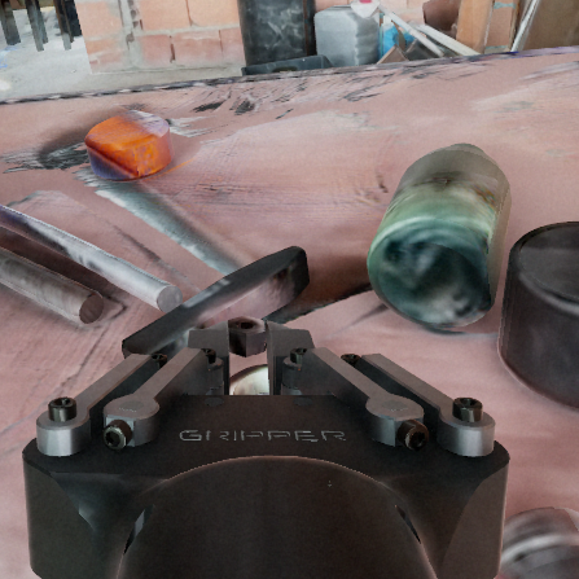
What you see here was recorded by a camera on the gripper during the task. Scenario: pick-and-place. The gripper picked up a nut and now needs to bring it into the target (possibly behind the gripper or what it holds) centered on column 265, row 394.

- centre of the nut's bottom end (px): (245, 348)
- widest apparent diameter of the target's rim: 63 px
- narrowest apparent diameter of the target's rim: 46 px
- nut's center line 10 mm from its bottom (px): (245, 324)
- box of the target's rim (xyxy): [233, 372, 296, 418]
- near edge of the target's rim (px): (268, 418)
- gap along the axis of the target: 28.9 mm
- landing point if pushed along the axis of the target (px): (253, 402)
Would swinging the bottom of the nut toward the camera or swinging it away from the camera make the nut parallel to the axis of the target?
away
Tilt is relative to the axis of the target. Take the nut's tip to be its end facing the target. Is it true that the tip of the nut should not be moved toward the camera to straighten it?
Yes
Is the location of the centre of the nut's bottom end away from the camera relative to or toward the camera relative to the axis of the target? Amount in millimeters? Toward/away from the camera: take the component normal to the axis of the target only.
toward, 3.7 mm
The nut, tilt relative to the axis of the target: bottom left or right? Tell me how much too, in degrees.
left, 8°
